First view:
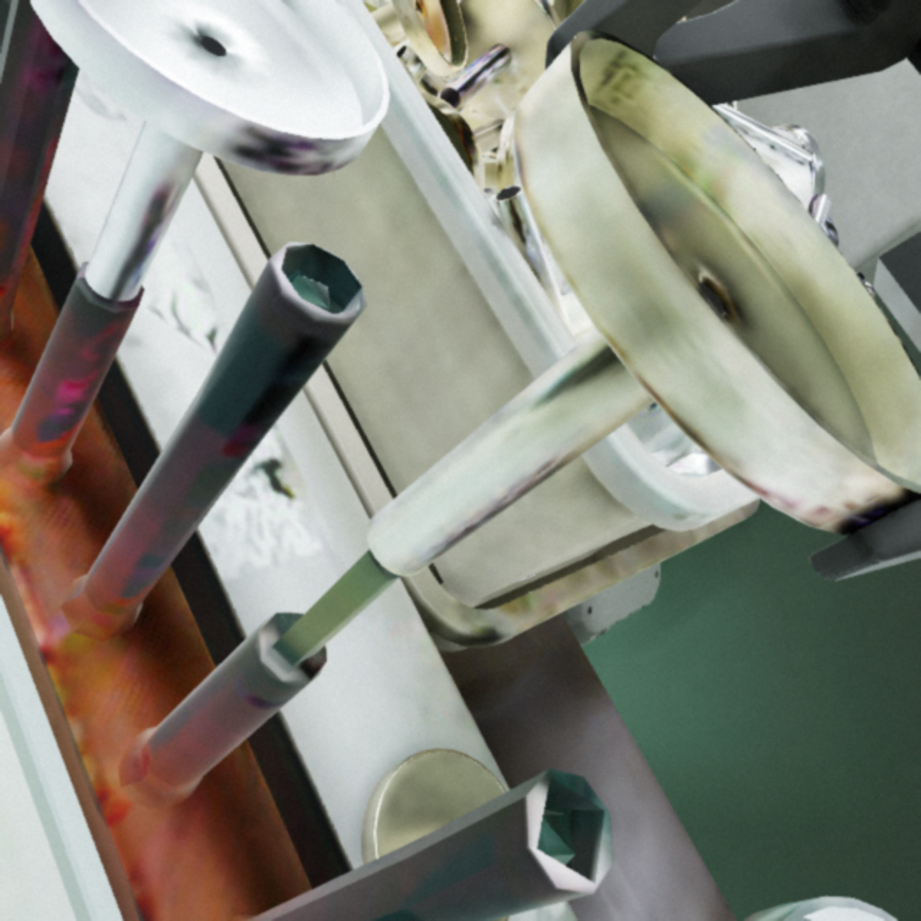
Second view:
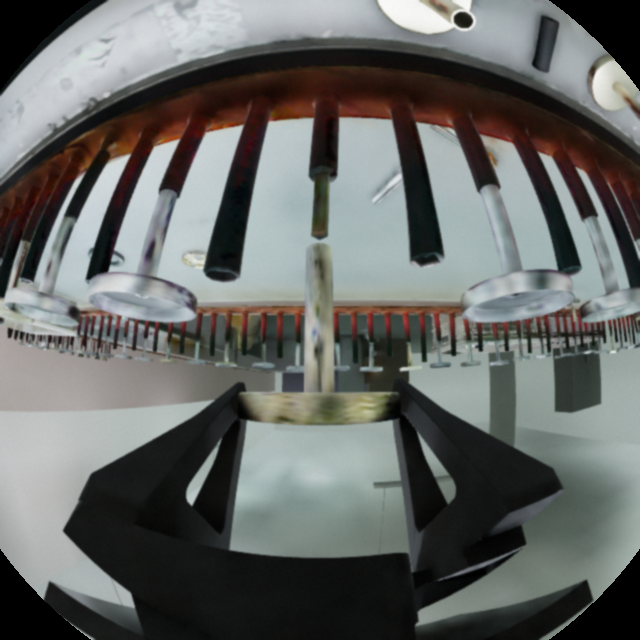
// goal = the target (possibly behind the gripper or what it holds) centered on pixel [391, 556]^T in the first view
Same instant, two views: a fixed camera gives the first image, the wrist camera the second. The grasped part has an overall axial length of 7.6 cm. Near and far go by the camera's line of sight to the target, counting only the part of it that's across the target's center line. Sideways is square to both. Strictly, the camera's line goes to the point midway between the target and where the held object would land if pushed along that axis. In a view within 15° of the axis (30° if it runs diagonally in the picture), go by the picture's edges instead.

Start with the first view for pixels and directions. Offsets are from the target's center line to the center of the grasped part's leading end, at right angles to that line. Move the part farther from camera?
Yes
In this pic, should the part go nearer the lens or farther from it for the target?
Farther
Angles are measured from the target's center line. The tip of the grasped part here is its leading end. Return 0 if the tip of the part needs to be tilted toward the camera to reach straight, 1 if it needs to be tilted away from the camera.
1
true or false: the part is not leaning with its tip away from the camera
true
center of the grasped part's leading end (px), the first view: (397, 543)
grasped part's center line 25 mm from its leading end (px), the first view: (490, 470)
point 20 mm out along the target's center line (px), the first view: (453, 503)
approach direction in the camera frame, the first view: [-0.56, 0.51, 0.65]
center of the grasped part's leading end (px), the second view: (319, 250)
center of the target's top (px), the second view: (319, 235)
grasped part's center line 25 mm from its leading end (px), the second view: (319, 298)
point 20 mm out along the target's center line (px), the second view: (319, 274)
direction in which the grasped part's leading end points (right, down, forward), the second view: [0.00, -0.96, 0.29]
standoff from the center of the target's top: 6.2 mm
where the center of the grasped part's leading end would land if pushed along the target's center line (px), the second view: (319, 238)
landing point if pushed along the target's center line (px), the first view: (379, 559)
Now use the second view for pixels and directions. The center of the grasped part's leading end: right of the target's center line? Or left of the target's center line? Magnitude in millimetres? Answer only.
0.2 mm left
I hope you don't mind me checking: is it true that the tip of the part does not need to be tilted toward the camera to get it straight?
No
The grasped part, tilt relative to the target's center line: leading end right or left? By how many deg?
1° left
